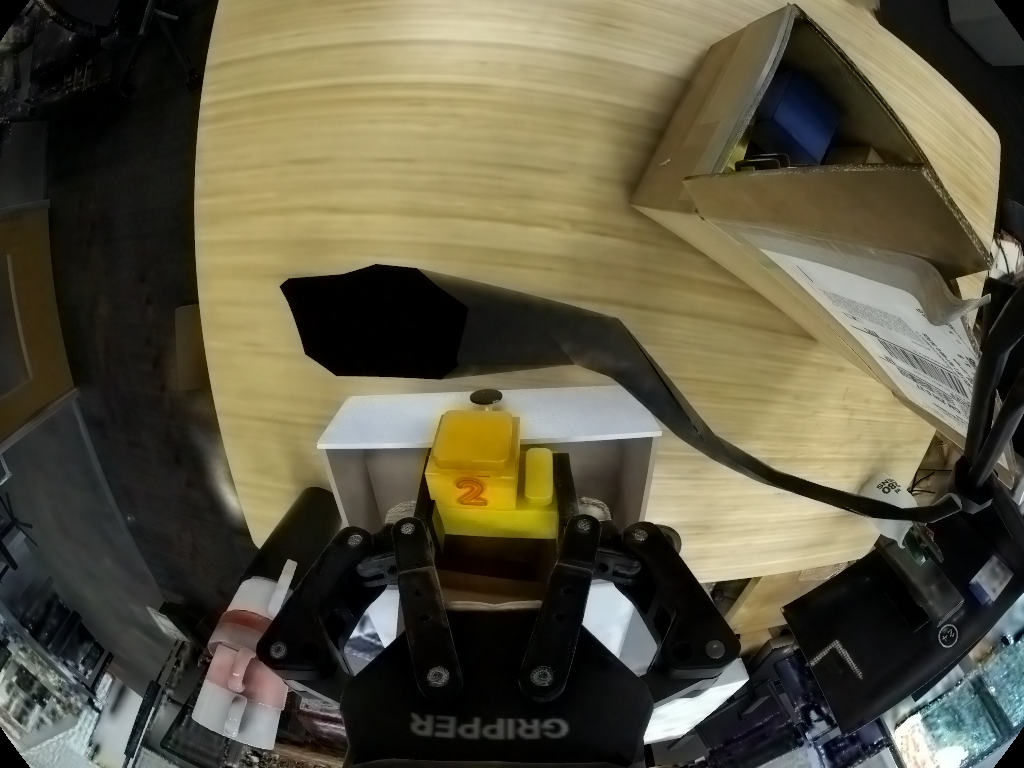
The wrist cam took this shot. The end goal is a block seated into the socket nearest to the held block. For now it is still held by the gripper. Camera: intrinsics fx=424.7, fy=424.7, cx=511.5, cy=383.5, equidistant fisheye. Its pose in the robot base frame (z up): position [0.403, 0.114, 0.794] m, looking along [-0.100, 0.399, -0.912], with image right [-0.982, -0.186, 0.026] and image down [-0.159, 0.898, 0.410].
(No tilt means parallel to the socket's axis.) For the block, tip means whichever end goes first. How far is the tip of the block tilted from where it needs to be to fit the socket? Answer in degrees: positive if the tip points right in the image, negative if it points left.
+12°
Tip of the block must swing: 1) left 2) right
1
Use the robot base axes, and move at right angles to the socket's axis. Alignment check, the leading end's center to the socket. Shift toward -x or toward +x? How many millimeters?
-x, 0.6 mm
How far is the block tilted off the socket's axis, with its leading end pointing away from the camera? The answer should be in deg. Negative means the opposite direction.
15
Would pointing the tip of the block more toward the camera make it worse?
No
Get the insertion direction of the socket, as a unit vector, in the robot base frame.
[0.04, 1.00, 0.00]
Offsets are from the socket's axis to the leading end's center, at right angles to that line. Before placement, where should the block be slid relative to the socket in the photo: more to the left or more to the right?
It should be slid more to the right.
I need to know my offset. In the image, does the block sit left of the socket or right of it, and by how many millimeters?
Left of it, 2.5 mm
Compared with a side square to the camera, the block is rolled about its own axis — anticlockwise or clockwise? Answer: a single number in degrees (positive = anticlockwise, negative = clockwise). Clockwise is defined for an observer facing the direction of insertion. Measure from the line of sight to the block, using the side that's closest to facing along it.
-7
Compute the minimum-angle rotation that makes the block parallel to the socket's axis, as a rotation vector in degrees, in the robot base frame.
[12, -1, -14]
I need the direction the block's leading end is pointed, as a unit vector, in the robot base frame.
[-0.20, 0.96, -0.21]
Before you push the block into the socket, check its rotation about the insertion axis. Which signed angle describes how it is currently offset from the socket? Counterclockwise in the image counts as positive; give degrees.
-4°
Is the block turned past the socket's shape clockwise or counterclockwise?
clockwise
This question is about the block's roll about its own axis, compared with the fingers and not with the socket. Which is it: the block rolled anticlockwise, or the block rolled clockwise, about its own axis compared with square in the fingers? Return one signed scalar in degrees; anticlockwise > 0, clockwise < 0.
-4
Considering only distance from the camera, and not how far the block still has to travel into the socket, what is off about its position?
It is too far from the camera
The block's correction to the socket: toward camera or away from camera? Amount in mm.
Toward camera, 9.8 mm.
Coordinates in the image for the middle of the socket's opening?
(494, 547)
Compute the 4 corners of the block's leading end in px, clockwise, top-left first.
(451, 476), (555, 480), (556, 539), (439, 533)
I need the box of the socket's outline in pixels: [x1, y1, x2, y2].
[432, 512, 554, 583]
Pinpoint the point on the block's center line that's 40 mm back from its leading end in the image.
(496, 440)
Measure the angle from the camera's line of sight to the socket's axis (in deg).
45°
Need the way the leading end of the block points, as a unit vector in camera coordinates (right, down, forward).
[0.02, 0.80, 0.59]
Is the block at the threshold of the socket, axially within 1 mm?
No
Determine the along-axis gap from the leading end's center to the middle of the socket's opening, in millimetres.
15.0 mm
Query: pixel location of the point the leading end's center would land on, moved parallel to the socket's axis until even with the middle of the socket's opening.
(493, 531)
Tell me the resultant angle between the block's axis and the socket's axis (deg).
19°
